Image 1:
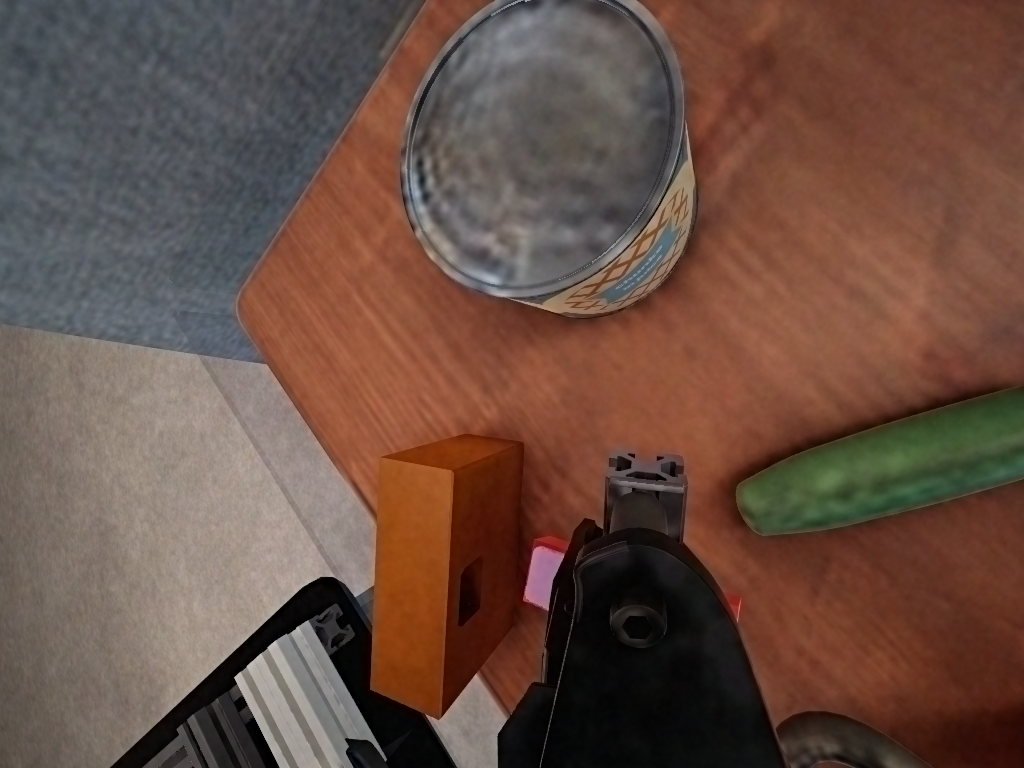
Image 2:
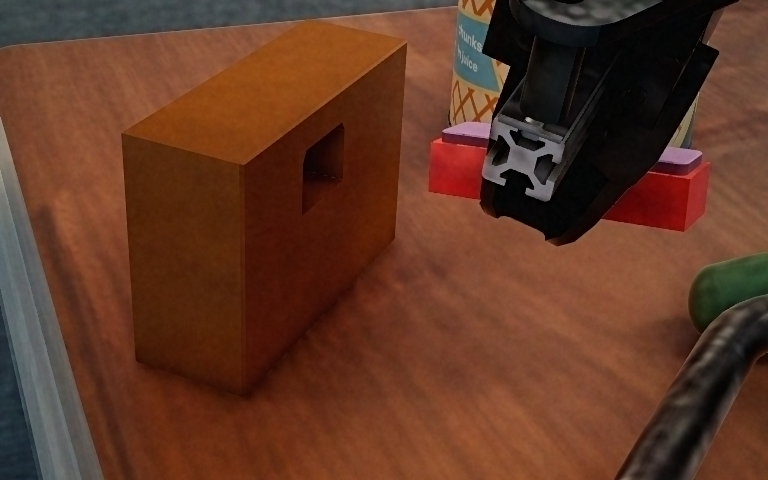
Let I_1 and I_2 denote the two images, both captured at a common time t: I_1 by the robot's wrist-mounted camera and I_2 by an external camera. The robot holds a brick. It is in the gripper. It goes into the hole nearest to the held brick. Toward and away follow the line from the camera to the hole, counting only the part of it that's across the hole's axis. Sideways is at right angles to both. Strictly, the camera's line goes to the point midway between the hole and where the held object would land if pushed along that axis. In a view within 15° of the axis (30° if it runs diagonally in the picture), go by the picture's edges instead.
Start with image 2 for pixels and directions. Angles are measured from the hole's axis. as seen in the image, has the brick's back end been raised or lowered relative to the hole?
it's been raised.
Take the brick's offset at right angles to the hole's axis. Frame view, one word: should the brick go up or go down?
down
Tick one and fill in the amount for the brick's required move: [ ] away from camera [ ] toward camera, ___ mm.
Toward camera, 10.1 mm
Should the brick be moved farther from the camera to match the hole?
No
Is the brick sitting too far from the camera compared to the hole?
Yes
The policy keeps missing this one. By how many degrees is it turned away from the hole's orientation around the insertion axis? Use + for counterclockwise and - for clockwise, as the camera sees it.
-13°
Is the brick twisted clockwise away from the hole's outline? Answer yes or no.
Yes
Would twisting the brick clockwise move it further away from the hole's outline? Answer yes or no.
Yes
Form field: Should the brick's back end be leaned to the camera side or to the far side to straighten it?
The back end should be leaned 5° to the far side.
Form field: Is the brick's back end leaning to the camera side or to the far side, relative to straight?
The back end leans 5° to the camera side.
